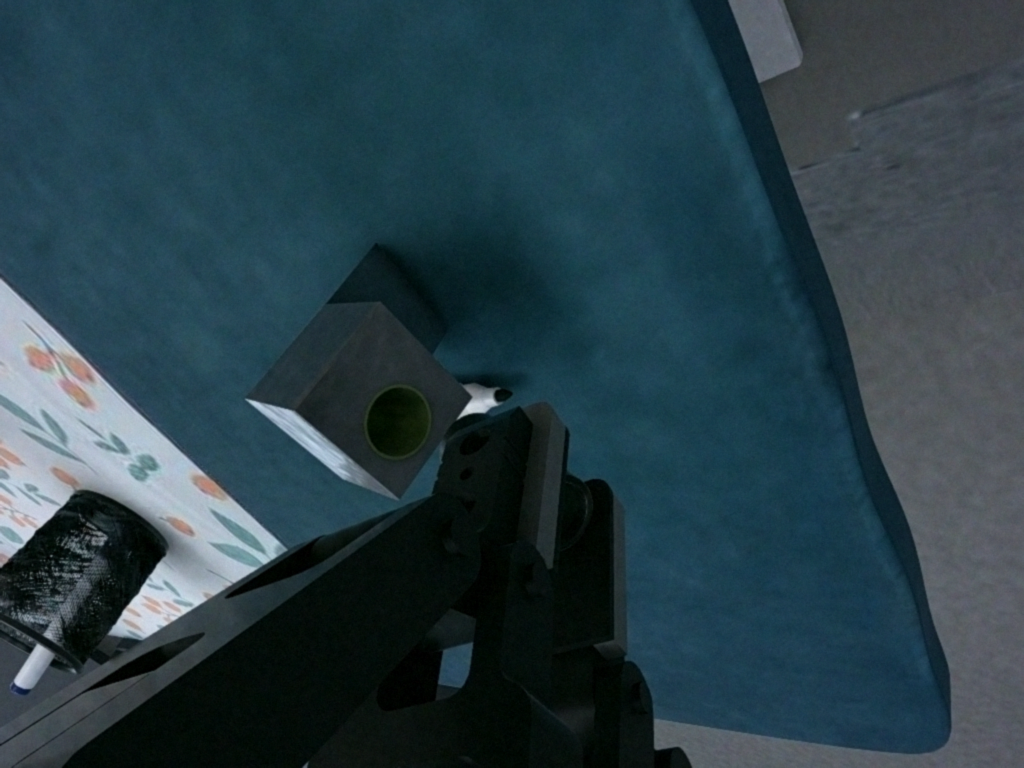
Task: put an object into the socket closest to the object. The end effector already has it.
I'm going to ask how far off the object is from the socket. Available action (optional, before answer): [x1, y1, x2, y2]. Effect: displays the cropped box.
[320, 340, 530, 550]
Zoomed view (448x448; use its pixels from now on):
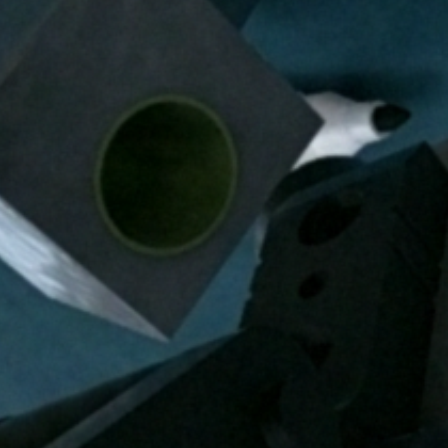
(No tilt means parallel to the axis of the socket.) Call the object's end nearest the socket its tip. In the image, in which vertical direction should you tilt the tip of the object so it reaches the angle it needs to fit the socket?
Down
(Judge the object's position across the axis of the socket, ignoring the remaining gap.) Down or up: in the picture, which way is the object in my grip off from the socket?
down
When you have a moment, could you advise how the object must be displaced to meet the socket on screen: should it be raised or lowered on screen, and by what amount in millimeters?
Raised, 2.1 mm
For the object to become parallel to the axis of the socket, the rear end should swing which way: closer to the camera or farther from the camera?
Farther
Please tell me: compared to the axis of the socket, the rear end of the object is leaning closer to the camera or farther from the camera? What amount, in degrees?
Closer, 7.7 deg
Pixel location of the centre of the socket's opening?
(168, 175)
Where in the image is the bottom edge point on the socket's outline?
(150, 248)
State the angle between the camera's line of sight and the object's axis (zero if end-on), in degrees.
31.2 deg
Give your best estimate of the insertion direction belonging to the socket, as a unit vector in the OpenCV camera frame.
[-0.62, -0.07, 0.78]
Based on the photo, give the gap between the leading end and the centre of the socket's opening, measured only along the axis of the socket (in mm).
36.1 mm
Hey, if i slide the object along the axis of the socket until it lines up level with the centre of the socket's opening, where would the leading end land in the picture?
(165, 191)
